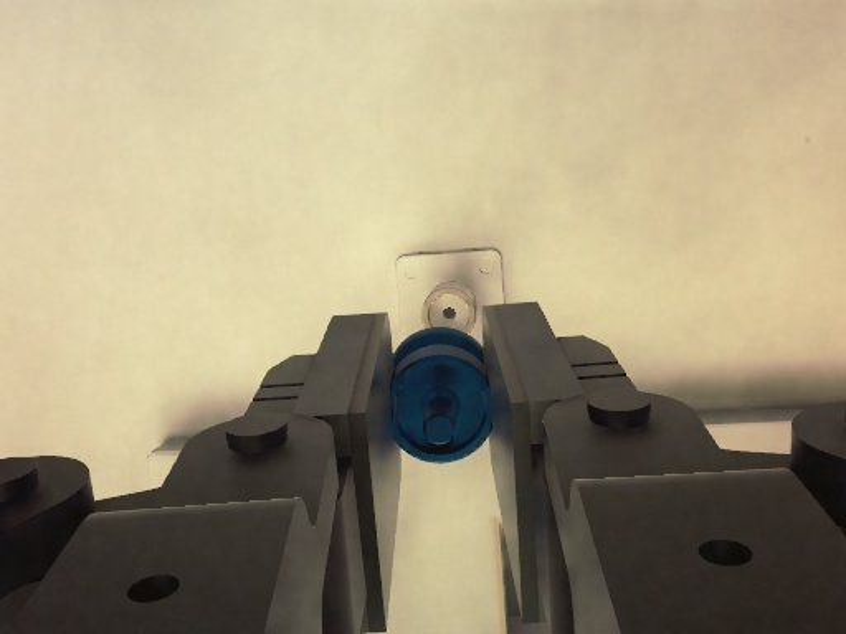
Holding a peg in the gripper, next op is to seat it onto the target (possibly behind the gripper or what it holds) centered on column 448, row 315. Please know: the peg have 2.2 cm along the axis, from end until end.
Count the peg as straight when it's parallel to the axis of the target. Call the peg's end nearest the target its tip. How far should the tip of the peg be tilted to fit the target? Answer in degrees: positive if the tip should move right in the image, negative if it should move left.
+3.5°
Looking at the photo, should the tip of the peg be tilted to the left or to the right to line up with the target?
To the right.
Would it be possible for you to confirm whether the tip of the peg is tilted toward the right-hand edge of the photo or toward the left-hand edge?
It is tilted toward the left-hand edge.
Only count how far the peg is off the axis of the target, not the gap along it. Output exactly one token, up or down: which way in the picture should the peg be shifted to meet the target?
up
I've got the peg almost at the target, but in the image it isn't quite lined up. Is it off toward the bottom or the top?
bottom
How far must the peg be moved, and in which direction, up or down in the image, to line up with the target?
6.9 mm up
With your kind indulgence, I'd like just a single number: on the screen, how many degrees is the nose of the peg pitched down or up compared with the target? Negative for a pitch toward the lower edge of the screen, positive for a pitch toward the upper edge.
+6.8°
